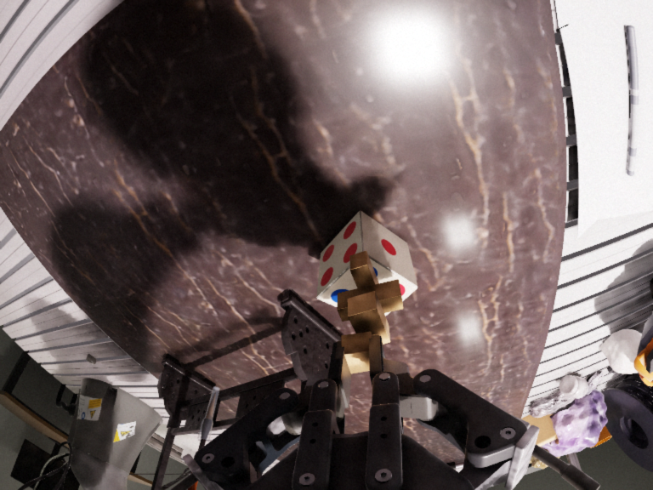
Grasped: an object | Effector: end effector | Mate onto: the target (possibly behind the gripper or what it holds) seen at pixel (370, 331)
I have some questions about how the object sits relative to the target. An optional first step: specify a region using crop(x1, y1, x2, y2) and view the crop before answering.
crop(300, 260, 420, 380)
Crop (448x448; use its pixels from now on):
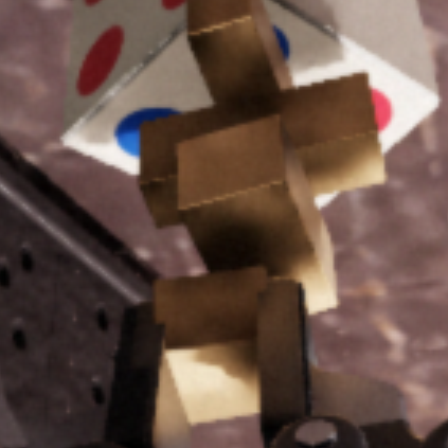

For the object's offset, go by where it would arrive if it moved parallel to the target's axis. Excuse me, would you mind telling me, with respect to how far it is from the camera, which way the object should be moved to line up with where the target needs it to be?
Nearer the camera

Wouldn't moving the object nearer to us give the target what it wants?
Yes

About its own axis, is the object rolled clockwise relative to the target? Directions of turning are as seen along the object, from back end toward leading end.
yes

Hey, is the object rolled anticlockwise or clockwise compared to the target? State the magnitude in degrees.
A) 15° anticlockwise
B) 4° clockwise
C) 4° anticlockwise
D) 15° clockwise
B

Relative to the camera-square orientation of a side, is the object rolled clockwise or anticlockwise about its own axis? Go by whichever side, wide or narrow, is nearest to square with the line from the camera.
anticlockwise

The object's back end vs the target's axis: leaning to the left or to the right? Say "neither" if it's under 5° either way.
neither

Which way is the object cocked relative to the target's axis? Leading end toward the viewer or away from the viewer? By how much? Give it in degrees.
4° away

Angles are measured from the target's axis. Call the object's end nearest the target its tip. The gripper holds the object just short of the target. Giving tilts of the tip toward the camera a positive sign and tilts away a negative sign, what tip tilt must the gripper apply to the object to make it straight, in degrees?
+4°

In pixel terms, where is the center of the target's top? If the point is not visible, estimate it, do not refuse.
(262,264)

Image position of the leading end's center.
(222,308)

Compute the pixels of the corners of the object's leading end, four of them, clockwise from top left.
(152,279), (262,258), (287,335), (184,354)

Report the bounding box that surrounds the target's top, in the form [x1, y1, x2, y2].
[181, 185, 336, 331]

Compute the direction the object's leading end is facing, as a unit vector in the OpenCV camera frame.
[0.03, -0.55, 0.83]

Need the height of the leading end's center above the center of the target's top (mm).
5.7

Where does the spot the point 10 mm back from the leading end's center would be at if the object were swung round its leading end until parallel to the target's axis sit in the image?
(223,359)

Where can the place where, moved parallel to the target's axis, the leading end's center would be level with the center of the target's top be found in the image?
(221,280)
